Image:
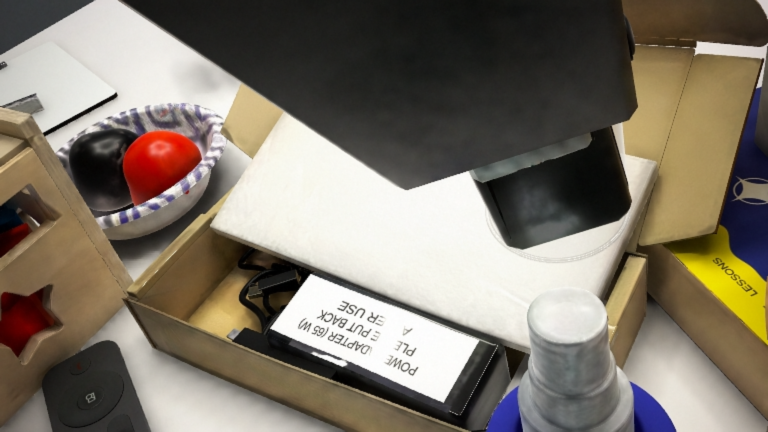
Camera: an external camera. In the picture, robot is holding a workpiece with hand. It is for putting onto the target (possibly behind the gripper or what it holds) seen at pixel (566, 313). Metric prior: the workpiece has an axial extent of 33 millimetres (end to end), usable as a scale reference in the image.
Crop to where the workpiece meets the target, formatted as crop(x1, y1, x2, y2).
crop(370, 92, 710, 432)
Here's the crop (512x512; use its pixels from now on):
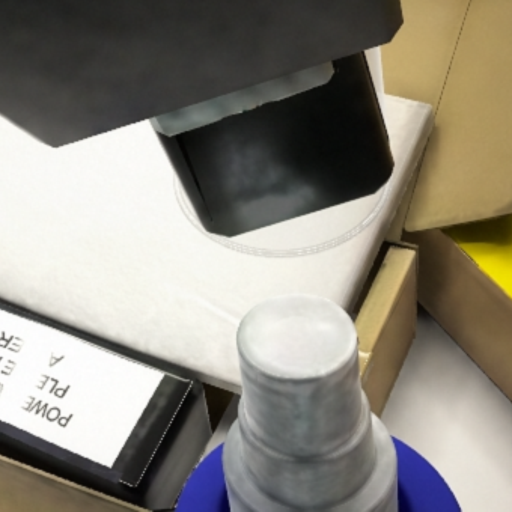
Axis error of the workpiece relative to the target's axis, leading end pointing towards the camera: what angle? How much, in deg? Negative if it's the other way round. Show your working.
Leading end at (280, 176)
10 mm back along its center line: (278, 121)
If it were straight, that would be at (274, 115)
The difference has a component of 5.4 px towards the camera
At about 5.04 px/mm, that's 5.4 / 5.04 = 1.1 mm
Its tail end leans asin(1.1 / 10) = 6° that way, so its leading end points away from the camera
Final answer: -6
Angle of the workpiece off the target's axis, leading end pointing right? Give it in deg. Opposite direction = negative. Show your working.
Leading end at (280, 176)
10 mm back along its center line: (278, 121)
If it were straight, that would be at (274, 115)
The difference has a component of 2.8 px right
At about 8.32 px/mm, that's 2.8 / 8.32 = 0.3 mm
Its tail end leans asin(0.3 / 10) = 2° that way, so its leading end points left
Final answer: -2
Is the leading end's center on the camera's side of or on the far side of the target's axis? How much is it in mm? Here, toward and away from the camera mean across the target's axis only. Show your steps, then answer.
Leading end at (280, 176), target at (295, 334)
Gap along the axis ≈ 32.9 mm
Pushed straight on, it lands at (295, 342)
Its miss has a component of 8.5 px towards the camera
Scale that way ≈ 5.16 px/mm
Offset = 8.5 / 5.16 = 1.6 mm
Final answer: Camera's side, 1.6 mm
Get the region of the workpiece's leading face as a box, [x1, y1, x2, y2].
[173, 102, 392, 258]
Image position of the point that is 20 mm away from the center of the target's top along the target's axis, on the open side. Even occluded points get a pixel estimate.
(286, 238)
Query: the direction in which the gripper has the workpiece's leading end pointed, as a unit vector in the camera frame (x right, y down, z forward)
[0.19, 0.67, 0.72]
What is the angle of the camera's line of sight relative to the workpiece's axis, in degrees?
43 degrees
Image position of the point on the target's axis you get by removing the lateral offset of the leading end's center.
(280, 167)
